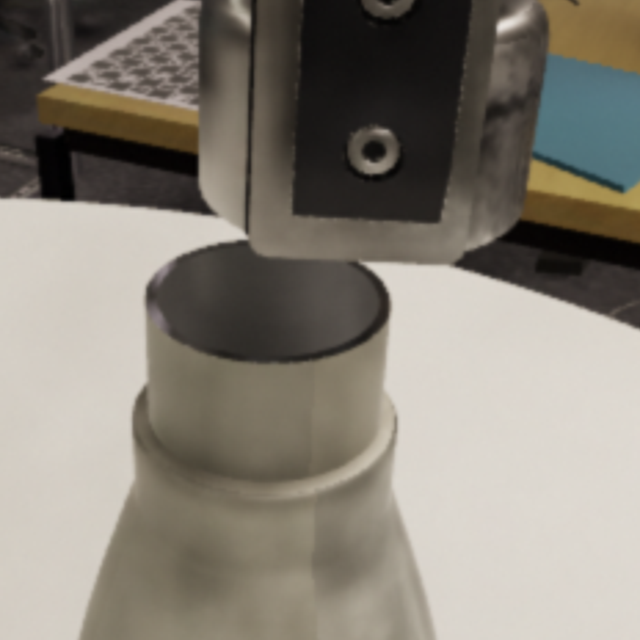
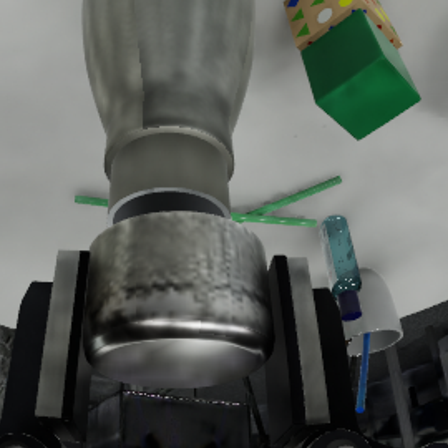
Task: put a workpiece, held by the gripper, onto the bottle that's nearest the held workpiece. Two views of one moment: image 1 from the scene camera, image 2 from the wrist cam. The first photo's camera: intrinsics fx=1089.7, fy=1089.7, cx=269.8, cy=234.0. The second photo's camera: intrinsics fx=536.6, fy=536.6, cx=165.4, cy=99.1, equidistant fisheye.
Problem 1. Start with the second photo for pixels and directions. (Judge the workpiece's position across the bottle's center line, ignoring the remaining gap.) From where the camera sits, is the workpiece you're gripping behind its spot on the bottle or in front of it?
In front
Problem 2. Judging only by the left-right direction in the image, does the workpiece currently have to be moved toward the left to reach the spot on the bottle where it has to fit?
Yes
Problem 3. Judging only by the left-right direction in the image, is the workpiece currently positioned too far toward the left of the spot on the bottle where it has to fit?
No
